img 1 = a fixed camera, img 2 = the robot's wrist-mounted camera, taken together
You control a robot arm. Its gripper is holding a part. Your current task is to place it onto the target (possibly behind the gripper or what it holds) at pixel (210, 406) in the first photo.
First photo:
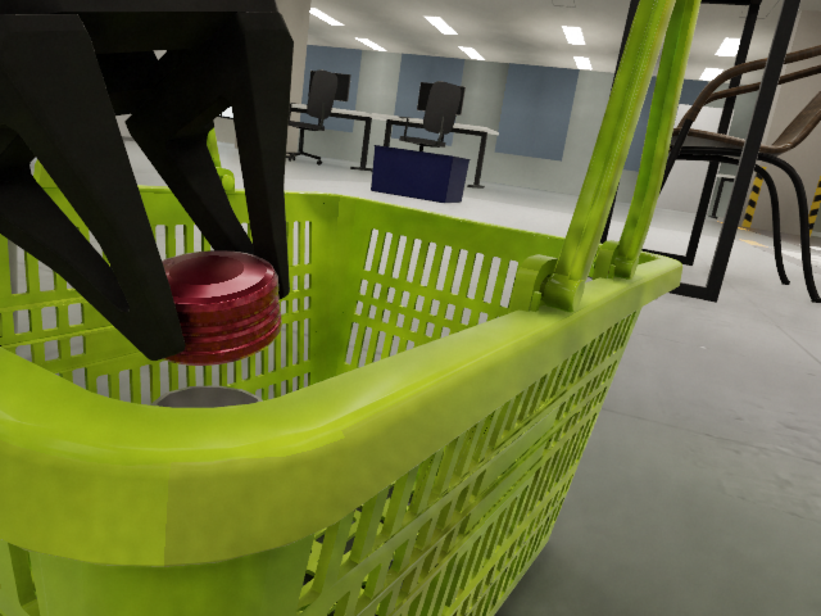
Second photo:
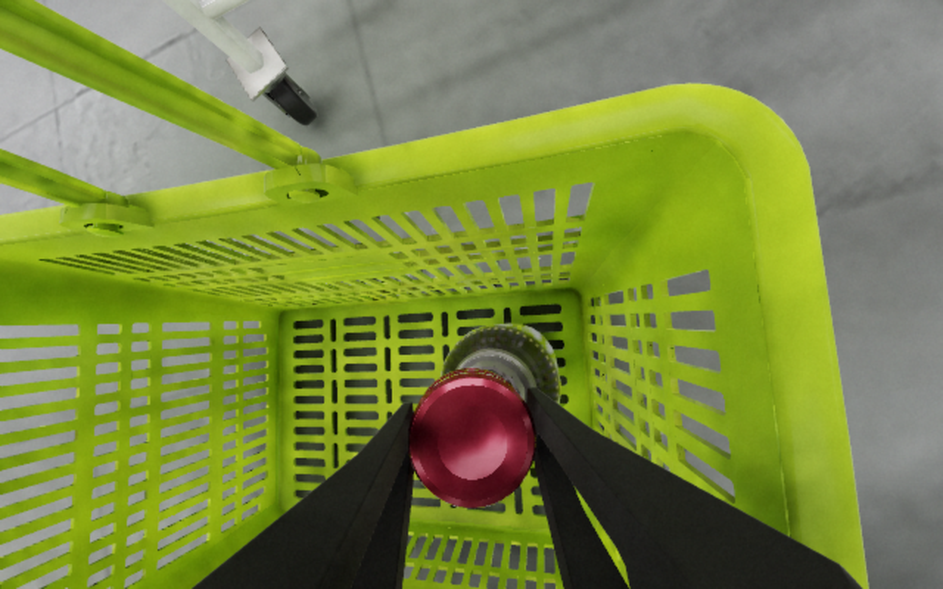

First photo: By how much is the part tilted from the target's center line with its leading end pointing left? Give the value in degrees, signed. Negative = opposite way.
-10
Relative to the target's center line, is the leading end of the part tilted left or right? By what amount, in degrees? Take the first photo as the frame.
Right, 10 deg
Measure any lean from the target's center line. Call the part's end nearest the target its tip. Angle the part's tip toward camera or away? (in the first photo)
toward
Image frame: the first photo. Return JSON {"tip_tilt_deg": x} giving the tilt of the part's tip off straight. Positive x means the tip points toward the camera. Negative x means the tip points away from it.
{"tip_tilt_deg": -12}
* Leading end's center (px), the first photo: [215, 332]
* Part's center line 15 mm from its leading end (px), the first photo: [209, 286]
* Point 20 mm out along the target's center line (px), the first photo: [215, 343]
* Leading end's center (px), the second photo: [470, 424]
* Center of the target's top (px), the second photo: [483, 405]
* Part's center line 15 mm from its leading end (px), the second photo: [472, 437]
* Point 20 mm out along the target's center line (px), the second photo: [472, 420]
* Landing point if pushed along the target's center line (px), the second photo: [483, 406]
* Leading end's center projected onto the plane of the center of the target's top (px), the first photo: [210, 405]
